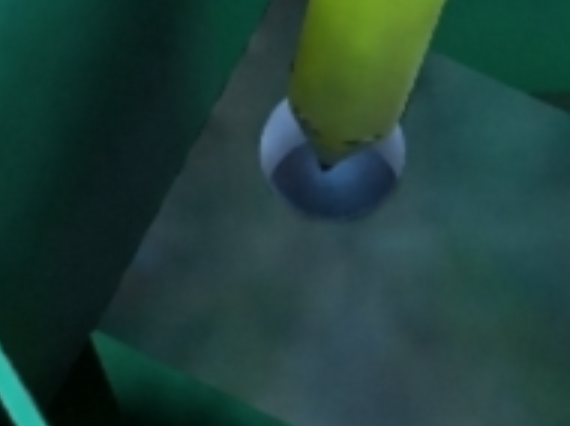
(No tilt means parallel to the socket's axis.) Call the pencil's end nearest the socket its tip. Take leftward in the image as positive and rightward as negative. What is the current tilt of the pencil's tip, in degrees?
5°
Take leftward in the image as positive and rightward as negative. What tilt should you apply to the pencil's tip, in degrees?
-5°
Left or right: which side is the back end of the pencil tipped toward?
Right
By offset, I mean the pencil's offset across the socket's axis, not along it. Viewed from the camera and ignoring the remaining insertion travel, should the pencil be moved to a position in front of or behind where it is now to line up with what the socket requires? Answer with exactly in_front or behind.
behind
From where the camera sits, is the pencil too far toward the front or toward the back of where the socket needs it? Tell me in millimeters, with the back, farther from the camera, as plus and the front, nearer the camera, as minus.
-2 mm
